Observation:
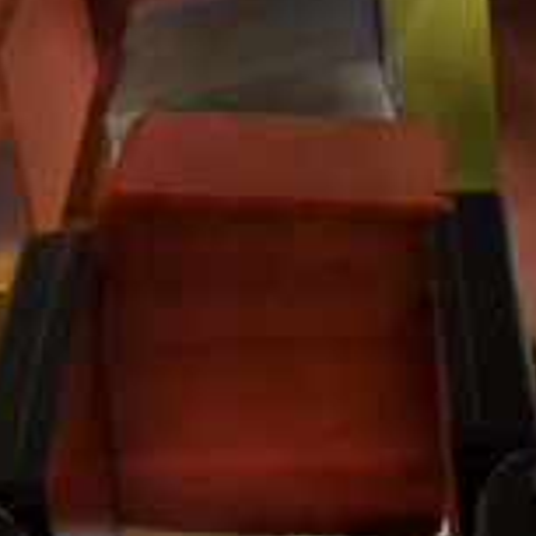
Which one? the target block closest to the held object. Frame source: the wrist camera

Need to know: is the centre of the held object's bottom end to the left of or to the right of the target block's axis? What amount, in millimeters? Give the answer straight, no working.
right, 2.9 mm
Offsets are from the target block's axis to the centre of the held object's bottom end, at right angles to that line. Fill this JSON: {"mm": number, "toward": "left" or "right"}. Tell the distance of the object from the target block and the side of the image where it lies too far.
{"mm": 2.9, "toward": "right"}
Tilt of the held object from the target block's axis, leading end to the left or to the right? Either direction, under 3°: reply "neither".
neither
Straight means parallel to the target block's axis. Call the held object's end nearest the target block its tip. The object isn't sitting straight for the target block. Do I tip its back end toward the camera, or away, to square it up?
Away
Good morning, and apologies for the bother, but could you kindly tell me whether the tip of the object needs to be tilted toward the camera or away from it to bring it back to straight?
Toward
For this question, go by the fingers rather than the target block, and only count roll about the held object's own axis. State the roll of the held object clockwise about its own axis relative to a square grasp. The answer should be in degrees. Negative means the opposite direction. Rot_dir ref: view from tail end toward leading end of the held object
7
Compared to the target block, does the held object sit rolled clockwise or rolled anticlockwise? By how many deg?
clockwise, 13°
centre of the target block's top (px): x=258, y=164
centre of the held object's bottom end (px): x=283, y=261
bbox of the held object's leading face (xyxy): [127, 106, 445, 411]
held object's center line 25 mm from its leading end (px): x=274, y=357
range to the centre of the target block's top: 20.8 cm
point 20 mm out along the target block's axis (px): x=252, y=262
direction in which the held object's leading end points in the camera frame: [0.03, -0.20, 0.98]
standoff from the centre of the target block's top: 19.7 mm
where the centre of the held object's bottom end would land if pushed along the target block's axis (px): x=286, y=165
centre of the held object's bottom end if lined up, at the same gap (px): x=253, y=260
